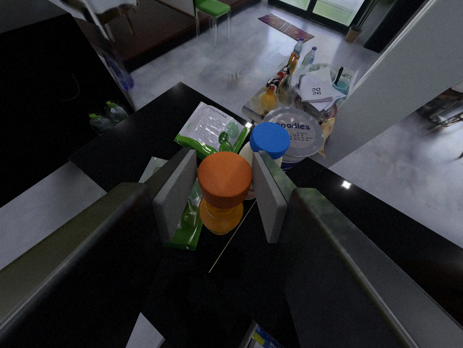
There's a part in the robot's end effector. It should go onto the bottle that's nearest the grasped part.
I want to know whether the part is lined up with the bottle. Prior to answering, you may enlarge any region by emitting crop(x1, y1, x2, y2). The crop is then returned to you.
crop(170, 140, 270, 240)
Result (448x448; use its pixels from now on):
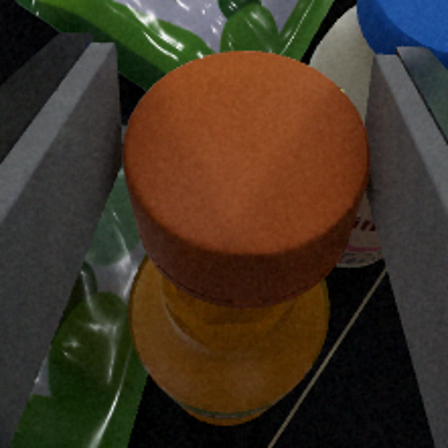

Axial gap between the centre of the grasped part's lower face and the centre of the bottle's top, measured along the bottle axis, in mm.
Can't tell exactly from nearly end-on: roughly 22 to 35 mm. A side view would settle it.
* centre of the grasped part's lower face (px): (245, 205)

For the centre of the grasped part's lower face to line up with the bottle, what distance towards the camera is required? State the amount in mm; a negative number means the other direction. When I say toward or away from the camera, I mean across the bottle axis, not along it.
2

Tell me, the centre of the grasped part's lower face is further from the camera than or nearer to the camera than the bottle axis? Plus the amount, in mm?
2 mm further
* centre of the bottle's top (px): (232, 263)
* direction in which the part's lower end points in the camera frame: [-0.06, 0.53, 0.84]
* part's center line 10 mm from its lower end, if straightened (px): (247, 180)
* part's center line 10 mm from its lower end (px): (247, 171)
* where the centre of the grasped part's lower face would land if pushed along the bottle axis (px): (241, 253)

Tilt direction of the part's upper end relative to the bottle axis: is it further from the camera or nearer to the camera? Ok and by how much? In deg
8° further

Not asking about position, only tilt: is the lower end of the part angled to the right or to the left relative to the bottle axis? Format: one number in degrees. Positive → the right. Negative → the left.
1
